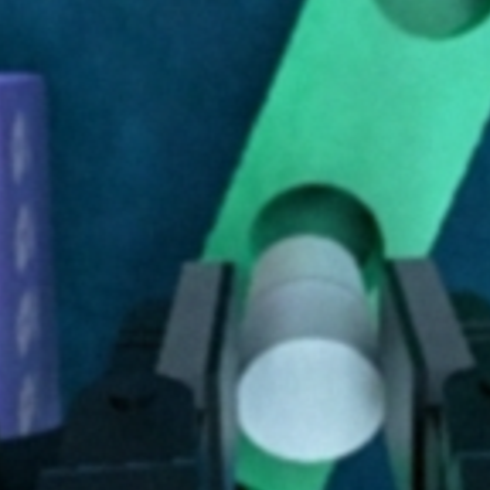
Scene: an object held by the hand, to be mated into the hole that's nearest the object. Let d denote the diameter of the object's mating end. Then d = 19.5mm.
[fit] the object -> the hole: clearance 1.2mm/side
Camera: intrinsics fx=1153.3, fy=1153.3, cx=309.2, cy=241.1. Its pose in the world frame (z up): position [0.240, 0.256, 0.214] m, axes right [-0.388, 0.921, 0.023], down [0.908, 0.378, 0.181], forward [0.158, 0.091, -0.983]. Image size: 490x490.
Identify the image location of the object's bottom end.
(306, 281)
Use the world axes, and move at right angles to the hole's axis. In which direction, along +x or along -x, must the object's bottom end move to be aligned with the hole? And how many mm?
3.8 mm -x
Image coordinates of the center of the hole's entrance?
(315, 252)
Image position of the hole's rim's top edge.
(315, 183)
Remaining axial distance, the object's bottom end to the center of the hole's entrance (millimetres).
Unclear when looking along the axis: probably 0 to 8 mm. A side view would settle it.
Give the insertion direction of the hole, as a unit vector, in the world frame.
[0.00, 0.00, -1.00]
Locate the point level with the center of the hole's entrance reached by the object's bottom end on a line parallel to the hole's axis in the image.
(305, 274)
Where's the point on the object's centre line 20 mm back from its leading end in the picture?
(309, 358)
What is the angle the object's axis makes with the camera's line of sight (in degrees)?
32
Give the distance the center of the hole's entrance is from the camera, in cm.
18.1 cm
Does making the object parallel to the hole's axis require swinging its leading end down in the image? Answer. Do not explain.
yes
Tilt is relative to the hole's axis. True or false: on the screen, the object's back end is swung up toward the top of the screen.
False
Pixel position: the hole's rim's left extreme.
(245, 252)
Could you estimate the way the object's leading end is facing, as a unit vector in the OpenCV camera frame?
[-0.02, -0.51, 0.86]
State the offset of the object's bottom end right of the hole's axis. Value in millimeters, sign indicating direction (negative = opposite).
-1.6
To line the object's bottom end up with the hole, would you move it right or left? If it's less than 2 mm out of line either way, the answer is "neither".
neither
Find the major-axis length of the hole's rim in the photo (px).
140
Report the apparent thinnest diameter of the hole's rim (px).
136
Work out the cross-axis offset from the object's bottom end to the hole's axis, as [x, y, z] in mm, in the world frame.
[-3.8, 0.1, 0.0]
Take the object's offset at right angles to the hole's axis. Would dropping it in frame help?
No
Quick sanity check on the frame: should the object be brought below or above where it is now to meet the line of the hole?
Above
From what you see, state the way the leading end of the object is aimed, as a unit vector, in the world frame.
[-0.32, -0.14, -0.94]
